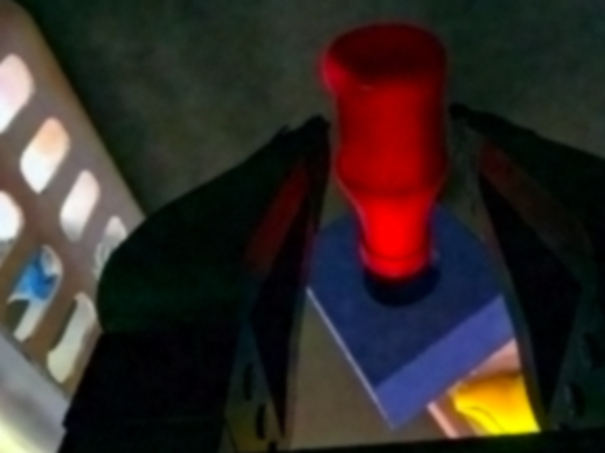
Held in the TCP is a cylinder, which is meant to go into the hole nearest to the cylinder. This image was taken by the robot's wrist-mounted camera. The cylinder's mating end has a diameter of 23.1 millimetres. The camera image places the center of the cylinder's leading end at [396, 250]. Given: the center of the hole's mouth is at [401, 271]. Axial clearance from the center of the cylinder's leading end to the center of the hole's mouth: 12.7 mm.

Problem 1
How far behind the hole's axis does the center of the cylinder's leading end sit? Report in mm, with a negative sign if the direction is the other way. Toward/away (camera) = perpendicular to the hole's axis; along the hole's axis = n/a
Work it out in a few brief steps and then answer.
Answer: Leading end at [396, 250], hole at [401, 271]
Gap along the axis ≈ 12.7 mm
Pushed straight in, it lands at [405, 274]
Its miss has a component of 4.1 px toward the viewer
Scale that way ≈ 2.31 px/mm
Offset = 4.1 / 2.31 = 1.8 mm
Answer: -1.8
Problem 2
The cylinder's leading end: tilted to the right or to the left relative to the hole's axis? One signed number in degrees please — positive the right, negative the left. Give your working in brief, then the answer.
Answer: Leading end at [396, 250]
50 mm back along its center line: [389, 129]
If it were straight, that would be at [353, 135]
The difference has a component of 35.4 px to the right
At about 3.62 px/mm, that's 35.4 / 3.62 = 9.8 mm
Its tail end leans asin(9.8 / 50) = 11° that way, so its leading end points to the left
Answer: -11
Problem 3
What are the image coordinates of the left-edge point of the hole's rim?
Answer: [363, 285]
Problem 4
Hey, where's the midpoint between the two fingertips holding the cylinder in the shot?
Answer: [388, 121]
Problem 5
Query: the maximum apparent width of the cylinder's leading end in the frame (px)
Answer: 70 px
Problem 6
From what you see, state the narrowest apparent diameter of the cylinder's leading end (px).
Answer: 54 px
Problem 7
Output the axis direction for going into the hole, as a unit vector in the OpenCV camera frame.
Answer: [0.26, 0.77, 0.58]
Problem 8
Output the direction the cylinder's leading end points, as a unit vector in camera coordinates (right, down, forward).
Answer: [0.06, 0.80, 0.60]
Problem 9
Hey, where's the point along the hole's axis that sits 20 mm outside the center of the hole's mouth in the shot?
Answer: [387, 233]
